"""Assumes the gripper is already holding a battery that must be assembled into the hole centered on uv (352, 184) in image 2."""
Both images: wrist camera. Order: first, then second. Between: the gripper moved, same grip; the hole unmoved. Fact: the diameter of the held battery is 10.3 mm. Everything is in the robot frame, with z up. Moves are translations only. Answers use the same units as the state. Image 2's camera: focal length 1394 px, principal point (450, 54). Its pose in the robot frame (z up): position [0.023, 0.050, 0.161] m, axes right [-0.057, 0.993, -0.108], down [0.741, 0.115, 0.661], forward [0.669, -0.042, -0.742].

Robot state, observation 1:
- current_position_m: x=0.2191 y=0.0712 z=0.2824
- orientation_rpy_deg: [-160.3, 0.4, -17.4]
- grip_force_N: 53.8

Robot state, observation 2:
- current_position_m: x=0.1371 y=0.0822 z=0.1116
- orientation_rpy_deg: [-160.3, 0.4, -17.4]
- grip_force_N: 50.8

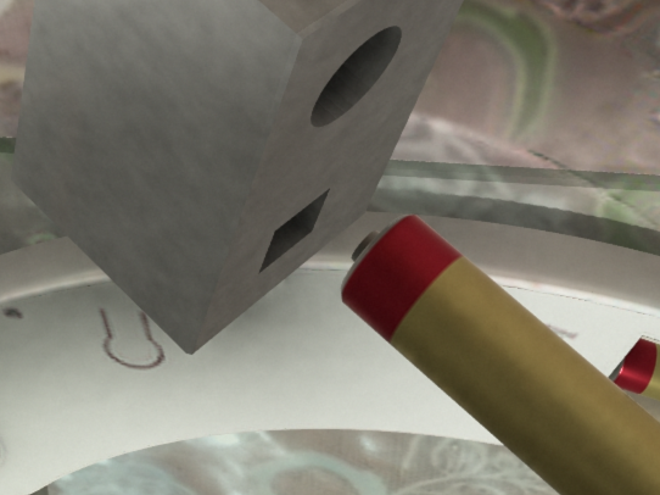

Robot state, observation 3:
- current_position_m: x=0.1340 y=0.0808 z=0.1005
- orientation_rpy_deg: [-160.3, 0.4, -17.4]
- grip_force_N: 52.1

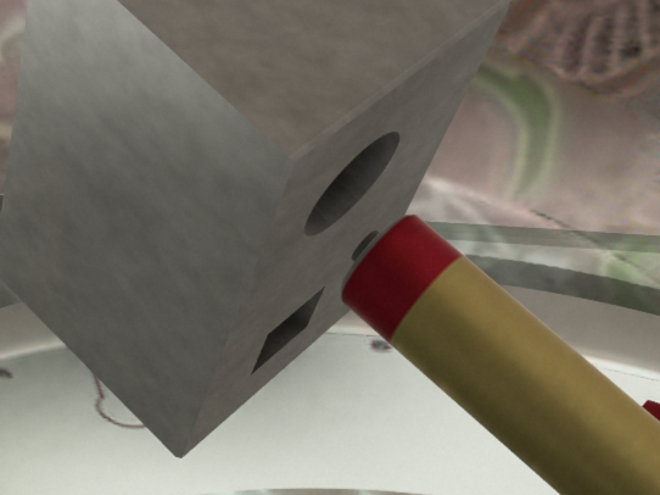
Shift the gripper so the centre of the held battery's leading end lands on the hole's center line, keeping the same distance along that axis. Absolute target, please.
x=0.1326 y=0.0828 z=0.0981
